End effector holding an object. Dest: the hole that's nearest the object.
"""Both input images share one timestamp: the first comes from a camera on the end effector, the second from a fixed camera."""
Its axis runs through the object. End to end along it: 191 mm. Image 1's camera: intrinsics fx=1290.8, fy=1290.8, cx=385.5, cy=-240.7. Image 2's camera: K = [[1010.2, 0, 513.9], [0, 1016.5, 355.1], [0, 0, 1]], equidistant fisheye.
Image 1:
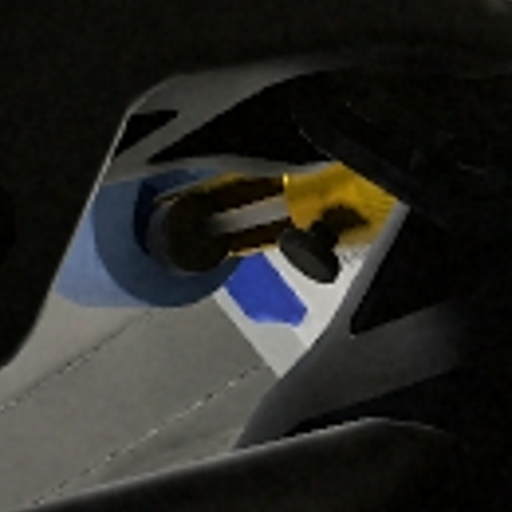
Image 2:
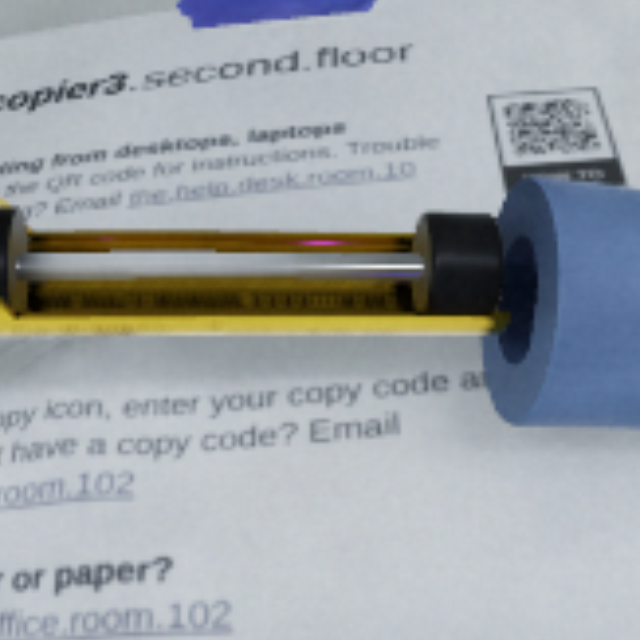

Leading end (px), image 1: [183, 232]
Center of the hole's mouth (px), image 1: [175, 214]
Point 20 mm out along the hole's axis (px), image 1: [210, 208]
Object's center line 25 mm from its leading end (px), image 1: [230, 218]
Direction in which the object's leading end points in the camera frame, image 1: [-0.49, 0.39, 0.78]
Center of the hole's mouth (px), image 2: [515, 300]
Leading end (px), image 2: [497, 274]
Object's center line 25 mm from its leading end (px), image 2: [324, 271]
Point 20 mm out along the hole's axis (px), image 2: [378, 291]
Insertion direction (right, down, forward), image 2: [0.95, 0.05, 0.31]
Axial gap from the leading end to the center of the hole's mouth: 2.7 mm
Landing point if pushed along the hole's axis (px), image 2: [515, 275]
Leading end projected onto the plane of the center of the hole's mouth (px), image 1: [178, 232]

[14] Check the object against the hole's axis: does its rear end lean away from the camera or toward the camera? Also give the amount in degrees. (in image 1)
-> Away, 1 degree

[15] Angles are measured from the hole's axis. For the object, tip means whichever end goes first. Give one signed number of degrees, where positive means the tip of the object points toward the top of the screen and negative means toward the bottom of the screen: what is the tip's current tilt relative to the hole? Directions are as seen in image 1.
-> -3

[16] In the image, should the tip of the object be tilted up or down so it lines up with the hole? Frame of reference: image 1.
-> up

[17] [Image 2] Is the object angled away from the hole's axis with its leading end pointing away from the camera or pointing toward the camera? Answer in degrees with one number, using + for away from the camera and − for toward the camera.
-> -1
